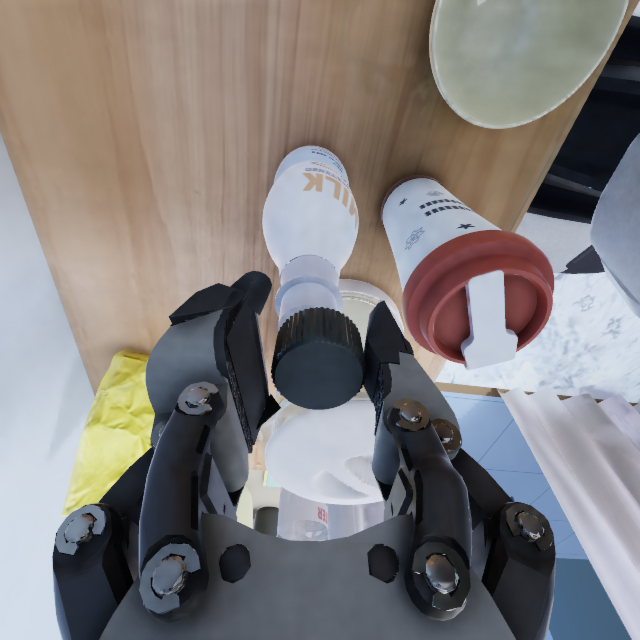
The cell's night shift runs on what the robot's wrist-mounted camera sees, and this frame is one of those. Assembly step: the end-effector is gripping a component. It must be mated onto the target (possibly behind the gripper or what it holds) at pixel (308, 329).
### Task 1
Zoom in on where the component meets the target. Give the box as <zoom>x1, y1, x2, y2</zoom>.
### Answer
<zoom>210, 260, 380, 430</zoom>
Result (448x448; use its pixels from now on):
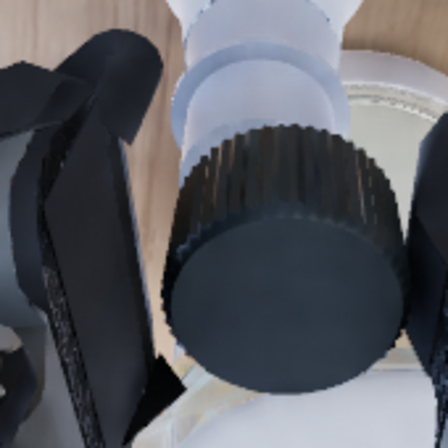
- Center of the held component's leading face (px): [286, 219]
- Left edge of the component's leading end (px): [175, 218]
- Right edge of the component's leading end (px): [397, 220]
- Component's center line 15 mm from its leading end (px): [286, 288]
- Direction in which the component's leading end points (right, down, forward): [0.00, -0.53, 0.85]
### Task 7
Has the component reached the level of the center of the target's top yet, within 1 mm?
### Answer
No
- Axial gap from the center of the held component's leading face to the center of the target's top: 17.8 mm
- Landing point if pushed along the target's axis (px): [285, 144]
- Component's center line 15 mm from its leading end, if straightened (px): [288, 297]
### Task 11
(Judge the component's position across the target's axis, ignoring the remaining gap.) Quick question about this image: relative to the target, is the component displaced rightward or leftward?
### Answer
It's displaced rightward.
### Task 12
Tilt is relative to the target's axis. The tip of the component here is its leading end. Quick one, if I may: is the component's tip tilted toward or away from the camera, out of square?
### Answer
Away
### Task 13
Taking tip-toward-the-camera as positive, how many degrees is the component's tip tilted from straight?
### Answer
-6 degrees
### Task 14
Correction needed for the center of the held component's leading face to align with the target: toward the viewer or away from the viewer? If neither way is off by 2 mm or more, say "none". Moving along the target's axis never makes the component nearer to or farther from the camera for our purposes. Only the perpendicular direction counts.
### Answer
Away
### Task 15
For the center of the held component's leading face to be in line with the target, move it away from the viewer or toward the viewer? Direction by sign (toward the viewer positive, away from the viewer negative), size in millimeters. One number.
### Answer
-8.0
